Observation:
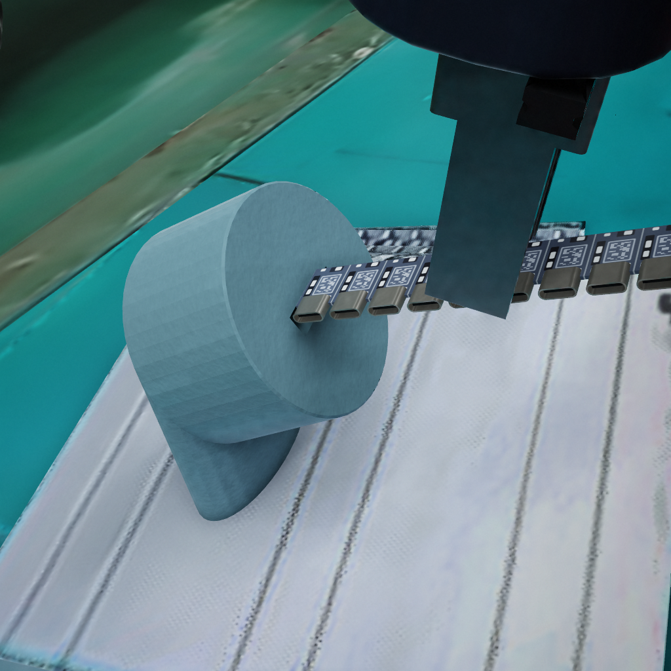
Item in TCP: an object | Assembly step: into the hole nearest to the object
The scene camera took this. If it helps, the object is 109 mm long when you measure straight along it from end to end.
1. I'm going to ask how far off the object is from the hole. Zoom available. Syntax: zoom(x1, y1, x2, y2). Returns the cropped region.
zoom(190, 170, 460, 440)
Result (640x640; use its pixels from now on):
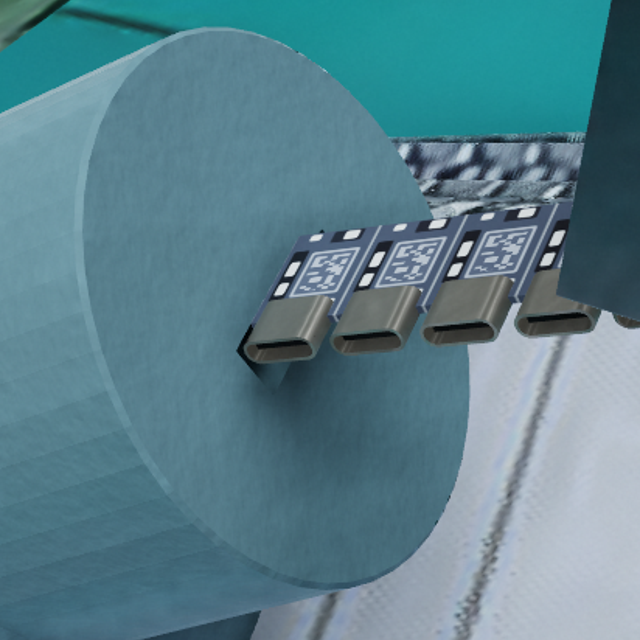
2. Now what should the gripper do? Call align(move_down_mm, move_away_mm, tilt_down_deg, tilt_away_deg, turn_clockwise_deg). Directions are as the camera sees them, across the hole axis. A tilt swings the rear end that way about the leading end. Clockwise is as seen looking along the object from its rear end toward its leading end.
align(1.6, 5.8, -11, -6, 0)
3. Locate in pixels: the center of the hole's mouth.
(292, 302)
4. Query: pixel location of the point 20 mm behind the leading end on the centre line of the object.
(427, 276)
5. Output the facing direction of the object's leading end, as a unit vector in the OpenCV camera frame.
[-0.85, 0.08, 0.51]
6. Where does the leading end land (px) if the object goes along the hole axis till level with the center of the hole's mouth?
(256, 300)
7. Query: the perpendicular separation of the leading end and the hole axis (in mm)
6.0 mm
